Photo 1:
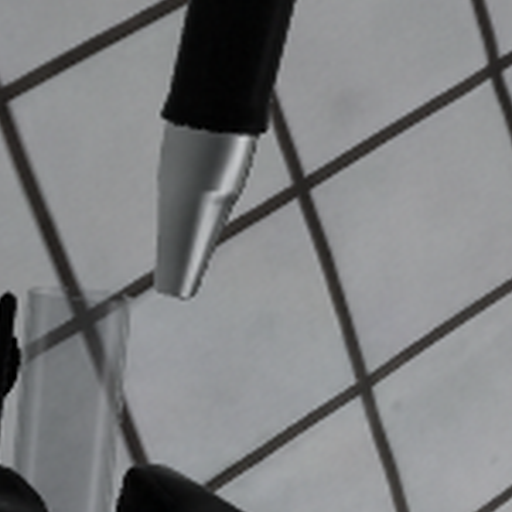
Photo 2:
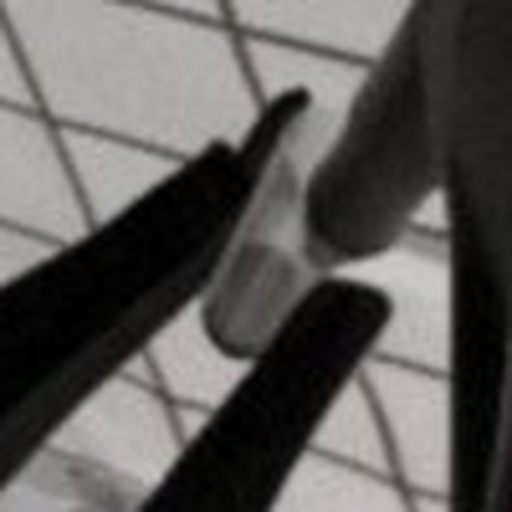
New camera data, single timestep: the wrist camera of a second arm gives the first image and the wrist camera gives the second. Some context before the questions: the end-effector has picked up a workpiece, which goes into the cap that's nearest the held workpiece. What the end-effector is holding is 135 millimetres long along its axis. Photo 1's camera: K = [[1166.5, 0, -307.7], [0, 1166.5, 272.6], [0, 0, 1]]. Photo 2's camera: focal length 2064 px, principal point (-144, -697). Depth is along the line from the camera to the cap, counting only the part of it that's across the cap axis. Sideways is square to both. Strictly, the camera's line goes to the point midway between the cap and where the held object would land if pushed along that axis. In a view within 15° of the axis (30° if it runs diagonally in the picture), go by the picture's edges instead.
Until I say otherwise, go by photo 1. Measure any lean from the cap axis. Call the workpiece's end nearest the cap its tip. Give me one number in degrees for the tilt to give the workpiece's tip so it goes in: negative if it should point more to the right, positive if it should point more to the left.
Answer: -6°
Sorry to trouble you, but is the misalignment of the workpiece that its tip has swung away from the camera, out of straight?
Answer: Yes
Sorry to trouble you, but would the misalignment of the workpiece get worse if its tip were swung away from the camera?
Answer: Yes
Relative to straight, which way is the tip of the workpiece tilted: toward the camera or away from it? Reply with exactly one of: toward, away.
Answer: away
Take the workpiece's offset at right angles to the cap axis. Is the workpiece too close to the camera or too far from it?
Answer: Too close
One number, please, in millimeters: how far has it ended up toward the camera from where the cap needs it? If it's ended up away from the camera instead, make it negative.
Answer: +6 mm
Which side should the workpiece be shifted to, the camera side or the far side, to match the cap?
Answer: The far side, 6 mm.
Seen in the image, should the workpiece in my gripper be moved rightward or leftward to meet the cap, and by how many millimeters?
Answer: Leftward, 8 mm
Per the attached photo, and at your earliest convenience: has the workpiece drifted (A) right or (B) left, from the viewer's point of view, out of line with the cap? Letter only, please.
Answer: A
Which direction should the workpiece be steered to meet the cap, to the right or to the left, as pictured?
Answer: It should be steered to the left.
